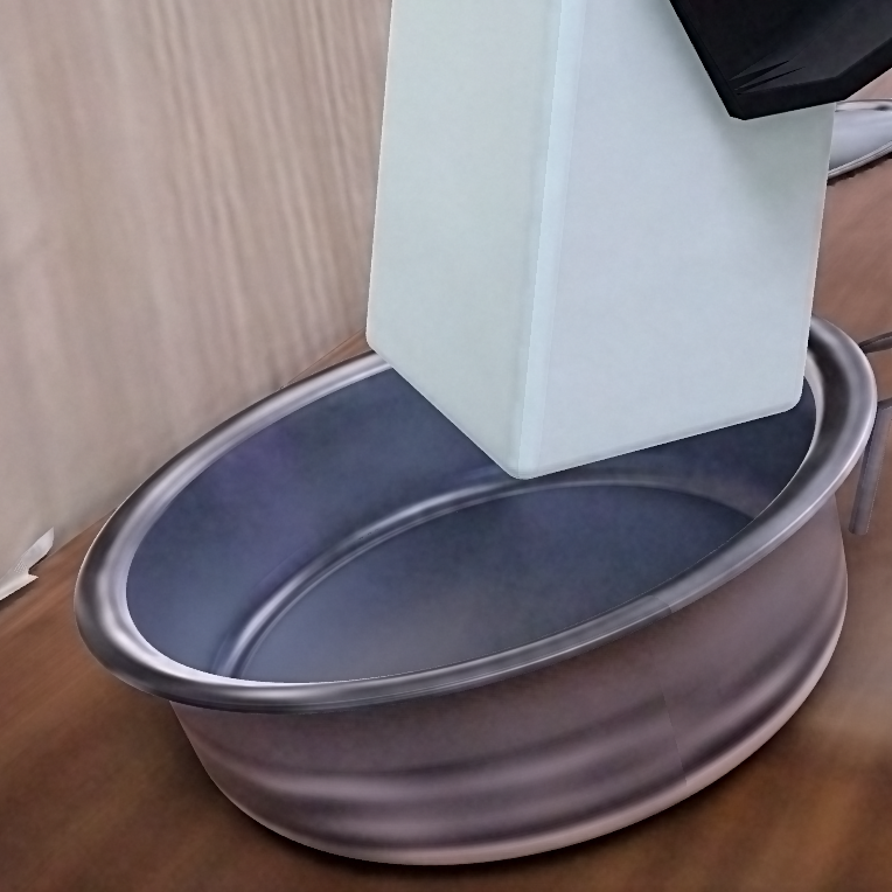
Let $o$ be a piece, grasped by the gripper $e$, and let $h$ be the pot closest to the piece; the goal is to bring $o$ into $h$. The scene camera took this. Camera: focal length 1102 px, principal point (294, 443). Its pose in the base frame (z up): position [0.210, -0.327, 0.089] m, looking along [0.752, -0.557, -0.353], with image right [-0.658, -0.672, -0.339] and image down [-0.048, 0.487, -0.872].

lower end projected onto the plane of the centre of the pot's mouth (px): (592, 467)

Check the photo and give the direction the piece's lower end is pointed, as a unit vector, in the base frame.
[0.32, 0.11, -0.94]

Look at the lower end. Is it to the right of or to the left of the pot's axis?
right
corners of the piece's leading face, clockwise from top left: (360, 346), (606, 294), (807, 413), (514, 491)
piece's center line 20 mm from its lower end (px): (585, 198)
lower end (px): (567, 377)

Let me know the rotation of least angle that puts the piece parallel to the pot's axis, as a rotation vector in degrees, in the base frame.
[-6, 18, 0]

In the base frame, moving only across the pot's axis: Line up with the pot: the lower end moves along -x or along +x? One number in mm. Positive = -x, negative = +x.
-24.2

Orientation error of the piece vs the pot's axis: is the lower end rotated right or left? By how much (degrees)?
18° left

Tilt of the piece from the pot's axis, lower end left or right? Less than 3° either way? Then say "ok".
left
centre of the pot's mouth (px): (437, 449)

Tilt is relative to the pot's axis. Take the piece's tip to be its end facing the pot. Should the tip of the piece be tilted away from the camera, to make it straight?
No

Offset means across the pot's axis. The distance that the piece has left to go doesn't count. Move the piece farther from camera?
Yes
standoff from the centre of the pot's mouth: 11.2 mm
